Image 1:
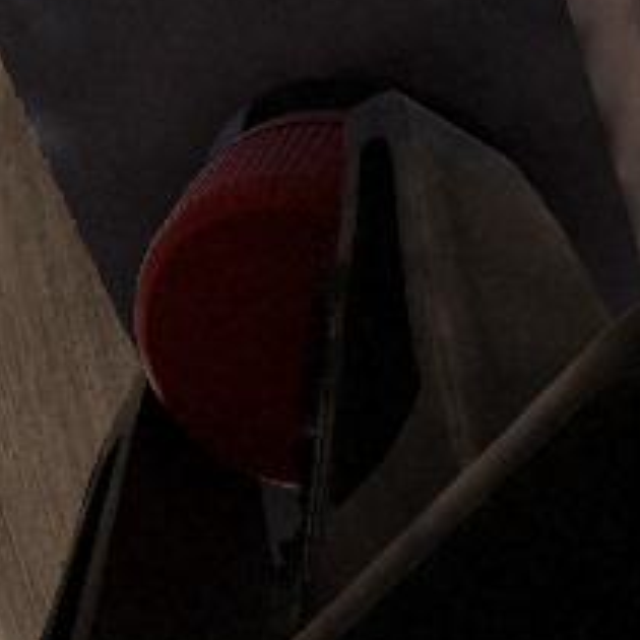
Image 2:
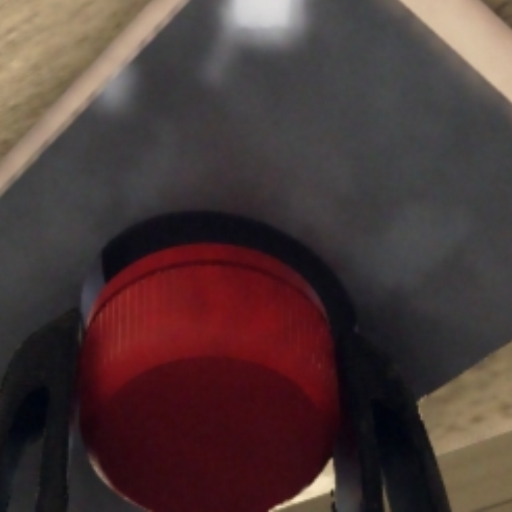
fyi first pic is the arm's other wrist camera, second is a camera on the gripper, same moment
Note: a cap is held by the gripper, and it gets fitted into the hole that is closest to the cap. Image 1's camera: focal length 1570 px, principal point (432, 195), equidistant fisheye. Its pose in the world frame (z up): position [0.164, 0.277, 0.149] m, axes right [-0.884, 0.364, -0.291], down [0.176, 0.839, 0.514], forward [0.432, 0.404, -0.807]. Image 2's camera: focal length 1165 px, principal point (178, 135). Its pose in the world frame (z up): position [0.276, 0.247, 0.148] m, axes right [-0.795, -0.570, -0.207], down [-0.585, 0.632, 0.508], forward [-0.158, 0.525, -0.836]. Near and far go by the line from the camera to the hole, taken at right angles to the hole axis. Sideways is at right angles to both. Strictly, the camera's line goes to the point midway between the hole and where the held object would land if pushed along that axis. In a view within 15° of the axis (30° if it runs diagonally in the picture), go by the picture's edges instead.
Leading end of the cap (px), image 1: (340, 266)
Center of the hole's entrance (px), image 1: (375, 246)
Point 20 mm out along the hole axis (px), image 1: (300, 373)
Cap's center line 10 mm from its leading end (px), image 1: (314, 314)
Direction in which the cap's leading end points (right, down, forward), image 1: [0.18, -0.38, 0.91]
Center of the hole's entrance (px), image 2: (216, 327)
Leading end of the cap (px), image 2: (207, 341)
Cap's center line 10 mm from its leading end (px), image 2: (208, 399)
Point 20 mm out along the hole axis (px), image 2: (185, 439)
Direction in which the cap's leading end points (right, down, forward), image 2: [0.01, -0.52, 0.85]
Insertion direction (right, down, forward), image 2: [0.21, -0.51, 0.84]
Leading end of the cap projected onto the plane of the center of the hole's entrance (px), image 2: (214, 316)
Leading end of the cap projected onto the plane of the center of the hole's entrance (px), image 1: (358, 237)

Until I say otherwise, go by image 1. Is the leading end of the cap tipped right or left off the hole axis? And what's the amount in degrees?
1.3 degrees left

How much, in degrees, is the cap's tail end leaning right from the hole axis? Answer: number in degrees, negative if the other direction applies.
1.3

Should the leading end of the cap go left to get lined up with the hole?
No

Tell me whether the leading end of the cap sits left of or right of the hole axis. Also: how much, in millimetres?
1.8 mm left

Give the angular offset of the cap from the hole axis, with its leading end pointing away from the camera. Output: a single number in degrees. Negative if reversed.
11.6
